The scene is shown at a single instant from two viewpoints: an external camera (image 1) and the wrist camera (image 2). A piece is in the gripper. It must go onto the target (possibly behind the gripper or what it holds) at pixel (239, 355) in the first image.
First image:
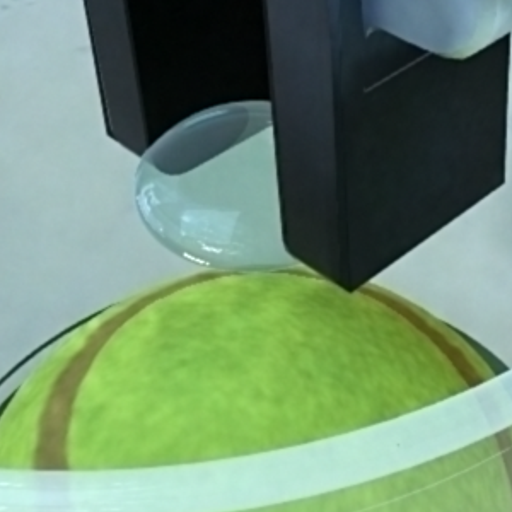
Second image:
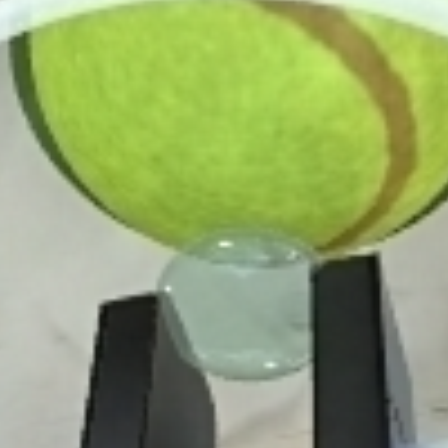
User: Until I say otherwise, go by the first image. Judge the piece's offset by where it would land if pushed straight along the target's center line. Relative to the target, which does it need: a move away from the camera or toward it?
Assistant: toward
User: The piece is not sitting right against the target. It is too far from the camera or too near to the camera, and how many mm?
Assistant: Too far from the camera, by 1.2 mm.
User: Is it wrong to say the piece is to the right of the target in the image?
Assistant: No
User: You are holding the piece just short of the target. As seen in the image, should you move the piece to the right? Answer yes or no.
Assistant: No
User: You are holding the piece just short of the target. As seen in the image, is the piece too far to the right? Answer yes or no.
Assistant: Yes
